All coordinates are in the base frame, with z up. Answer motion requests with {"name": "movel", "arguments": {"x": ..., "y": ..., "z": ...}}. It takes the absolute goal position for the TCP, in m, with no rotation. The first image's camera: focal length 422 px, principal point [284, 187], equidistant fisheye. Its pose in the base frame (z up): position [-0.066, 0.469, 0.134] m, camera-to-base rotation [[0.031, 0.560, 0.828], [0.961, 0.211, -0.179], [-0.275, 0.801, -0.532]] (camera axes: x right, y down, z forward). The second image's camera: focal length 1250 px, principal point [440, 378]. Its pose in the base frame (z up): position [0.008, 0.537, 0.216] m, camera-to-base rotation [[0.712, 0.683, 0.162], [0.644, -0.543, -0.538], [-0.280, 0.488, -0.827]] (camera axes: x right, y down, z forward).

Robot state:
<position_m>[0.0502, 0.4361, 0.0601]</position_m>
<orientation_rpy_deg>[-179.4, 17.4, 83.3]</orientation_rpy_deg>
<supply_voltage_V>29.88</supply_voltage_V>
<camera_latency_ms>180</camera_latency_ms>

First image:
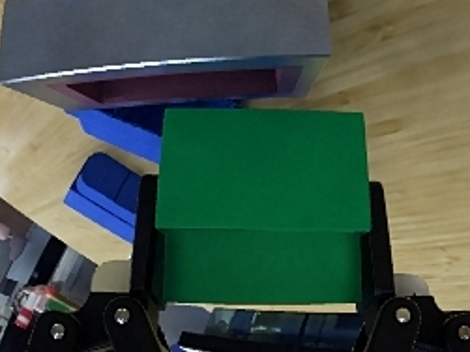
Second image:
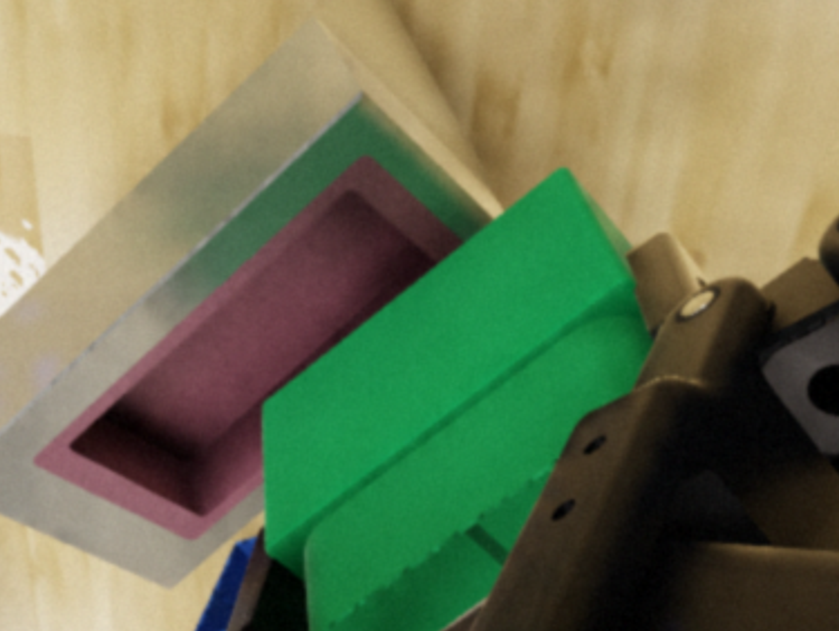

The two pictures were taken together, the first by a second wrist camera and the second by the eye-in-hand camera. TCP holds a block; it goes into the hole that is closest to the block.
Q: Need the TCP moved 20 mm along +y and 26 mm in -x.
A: {"name": "movel", "arguments": {"x": 0.0242, "y": 0.4561, "z": 0.0601}}
